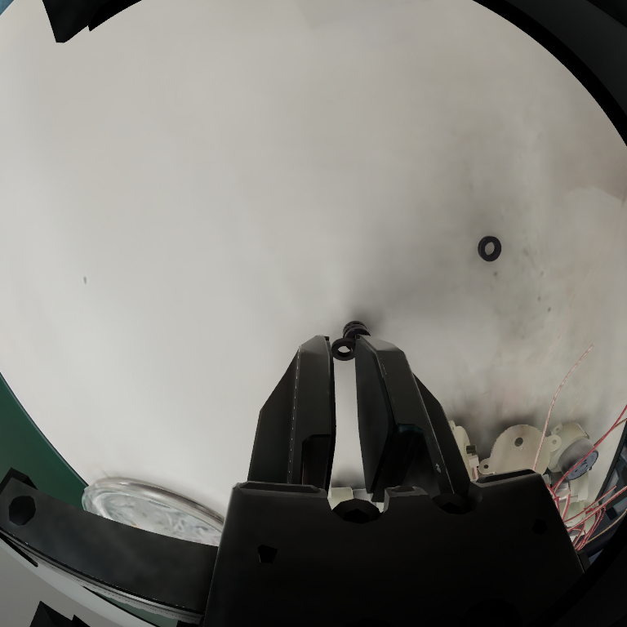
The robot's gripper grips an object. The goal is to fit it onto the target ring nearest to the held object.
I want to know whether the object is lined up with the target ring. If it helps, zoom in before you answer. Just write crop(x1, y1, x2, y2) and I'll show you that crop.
crop(290, 300, 390, 400)
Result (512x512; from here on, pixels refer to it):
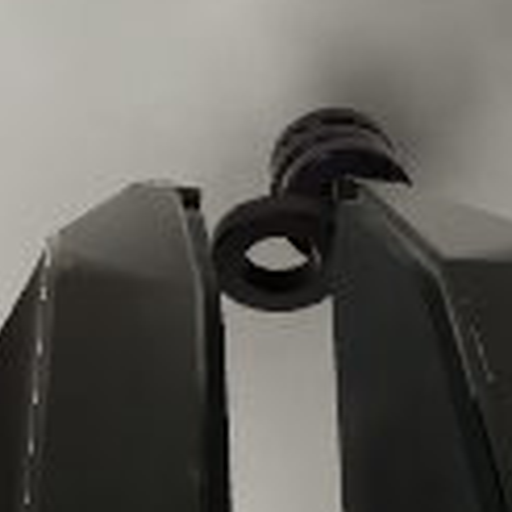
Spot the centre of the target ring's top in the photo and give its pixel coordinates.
(348, 211)
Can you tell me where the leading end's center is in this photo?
(279, 243)
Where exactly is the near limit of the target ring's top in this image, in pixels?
(339, 150)
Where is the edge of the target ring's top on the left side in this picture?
(280, 223)
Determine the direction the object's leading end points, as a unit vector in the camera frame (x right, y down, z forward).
[0.03, -0.62, 0.79]
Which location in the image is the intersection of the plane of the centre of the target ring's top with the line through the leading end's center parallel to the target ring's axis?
(276, 220)
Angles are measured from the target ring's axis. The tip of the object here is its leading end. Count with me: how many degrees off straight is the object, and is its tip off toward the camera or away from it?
15 degrees, toward the camera.
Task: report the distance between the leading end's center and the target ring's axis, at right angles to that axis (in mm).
5.0 mm
